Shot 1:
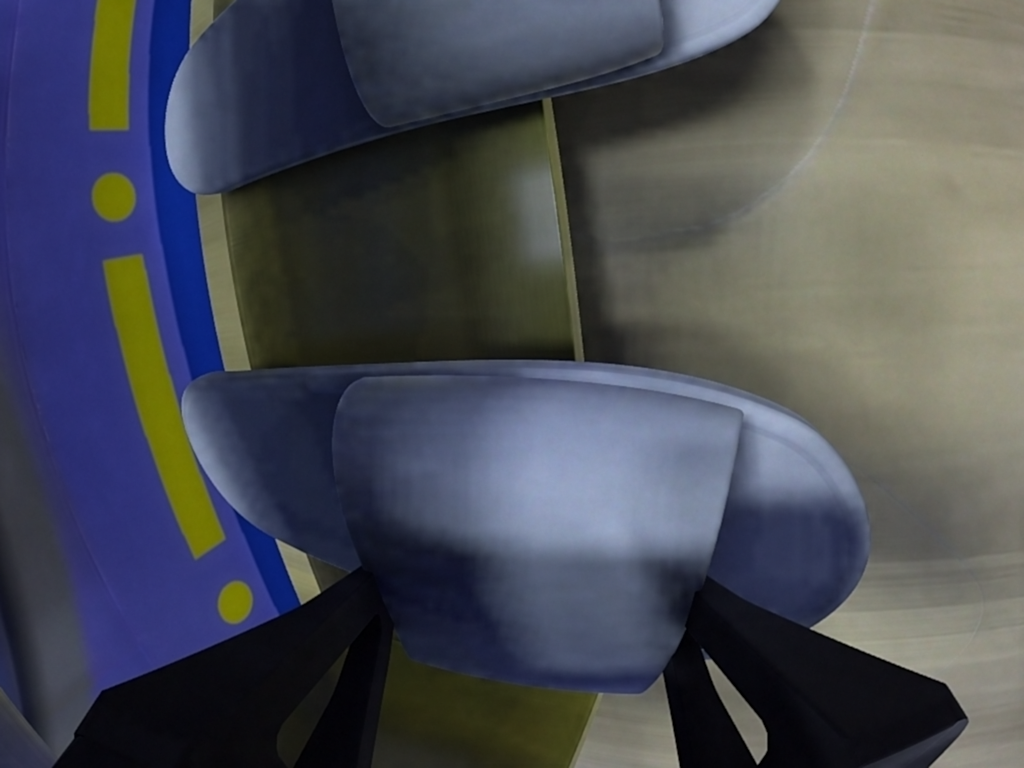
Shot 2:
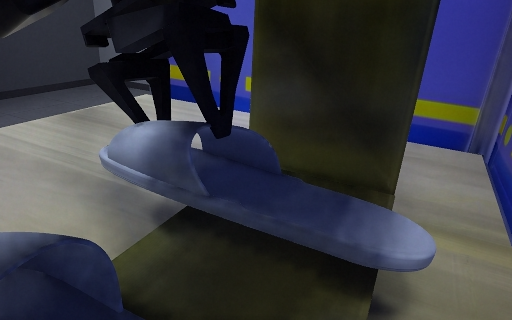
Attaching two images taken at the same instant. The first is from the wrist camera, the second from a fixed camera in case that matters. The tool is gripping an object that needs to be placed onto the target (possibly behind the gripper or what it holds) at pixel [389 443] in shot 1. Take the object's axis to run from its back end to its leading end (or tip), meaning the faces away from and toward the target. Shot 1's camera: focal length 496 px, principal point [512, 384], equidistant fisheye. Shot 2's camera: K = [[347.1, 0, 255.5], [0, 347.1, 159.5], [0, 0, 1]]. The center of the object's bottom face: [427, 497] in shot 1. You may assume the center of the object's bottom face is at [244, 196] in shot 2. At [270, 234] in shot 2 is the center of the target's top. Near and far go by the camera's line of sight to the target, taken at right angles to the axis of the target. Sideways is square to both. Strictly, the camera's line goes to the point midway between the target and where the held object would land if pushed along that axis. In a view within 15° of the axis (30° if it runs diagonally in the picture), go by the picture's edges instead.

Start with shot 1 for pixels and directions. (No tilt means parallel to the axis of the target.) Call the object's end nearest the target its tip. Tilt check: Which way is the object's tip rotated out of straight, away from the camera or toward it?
The tip is rotated 8° toward the camera.
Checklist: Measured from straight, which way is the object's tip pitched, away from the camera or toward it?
The tip is pitched 8° toward the camera.
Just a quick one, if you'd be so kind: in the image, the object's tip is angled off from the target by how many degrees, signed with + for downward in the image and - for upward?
-8°
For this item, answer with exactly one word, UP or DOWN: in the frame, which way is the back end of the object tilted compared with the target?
DOWN
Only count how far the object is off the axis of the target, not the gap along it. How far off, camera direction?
16.8 mm too close to the camera.
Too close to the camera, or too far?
Too close.
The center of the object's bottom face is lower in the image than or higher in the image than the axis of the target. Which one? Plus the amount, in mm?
Lower, 23.4 mm
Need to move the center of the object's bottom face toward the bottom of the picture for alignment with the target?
No
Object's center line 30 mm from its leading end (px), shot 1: [377, 559]
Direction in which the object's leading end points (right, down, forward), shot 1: [0.38, -0.47, 0.80]
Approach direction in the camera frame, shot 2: [-0.05, 0.92, 0.38]
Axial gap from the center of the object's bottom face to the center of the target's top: 18.7 mm
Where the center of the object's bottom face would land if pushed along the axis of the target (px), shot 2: [243, 217]
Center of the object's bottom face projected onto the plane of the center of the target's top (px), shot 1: [454, 472]
